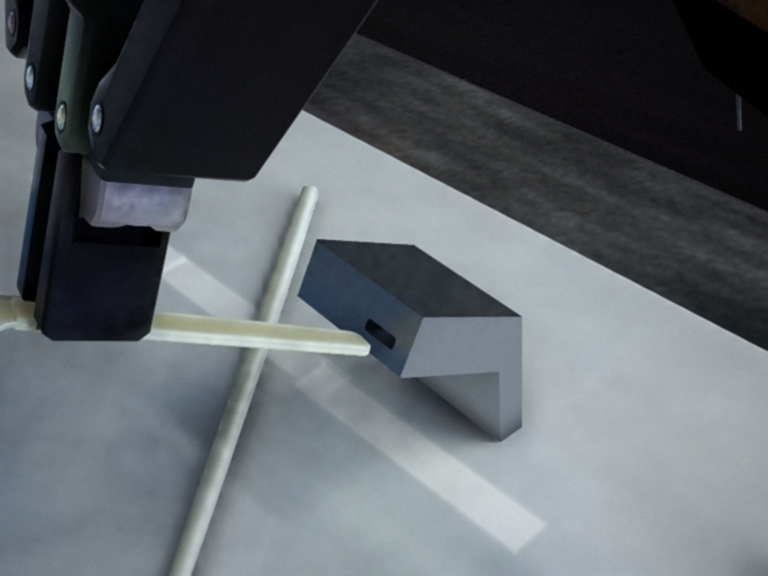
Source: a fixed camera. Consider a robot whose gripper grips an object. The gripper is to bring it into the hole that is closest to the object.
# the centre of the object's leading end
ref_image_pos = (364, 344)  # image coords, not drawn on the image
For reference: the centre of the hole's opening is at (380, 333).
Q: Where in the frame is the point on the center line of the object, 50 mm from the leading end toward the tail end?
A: (167, 325)
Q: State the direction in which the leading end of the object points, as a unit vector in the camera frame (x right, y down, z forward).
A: [0.82, 0.10, 0.56]
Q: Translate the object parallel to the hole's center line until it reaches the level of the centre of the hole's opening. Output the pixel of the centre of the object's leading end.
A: (376, 343)
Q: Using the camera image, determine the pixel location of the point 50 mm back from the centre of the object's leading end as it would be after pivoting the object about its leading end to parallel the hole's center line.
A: (188, 349)
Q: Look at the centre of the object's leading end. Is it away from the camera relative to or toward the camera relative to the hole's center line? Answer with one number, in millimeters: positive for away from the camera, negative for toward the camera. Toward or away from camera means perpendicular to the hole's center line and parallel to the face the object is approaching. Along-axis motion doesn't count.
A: 1.2
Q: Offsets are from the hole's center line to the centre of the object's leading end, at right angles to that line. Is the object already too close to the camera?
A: No
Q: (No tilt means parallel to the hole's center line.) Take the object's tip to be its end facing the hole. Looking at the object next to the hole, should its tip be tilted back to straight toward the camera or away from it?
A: Its tip should be tilted back away from the camera.
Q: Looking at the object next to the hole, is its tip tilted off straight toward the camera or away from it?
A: Its tip is tilted off toward the camera.
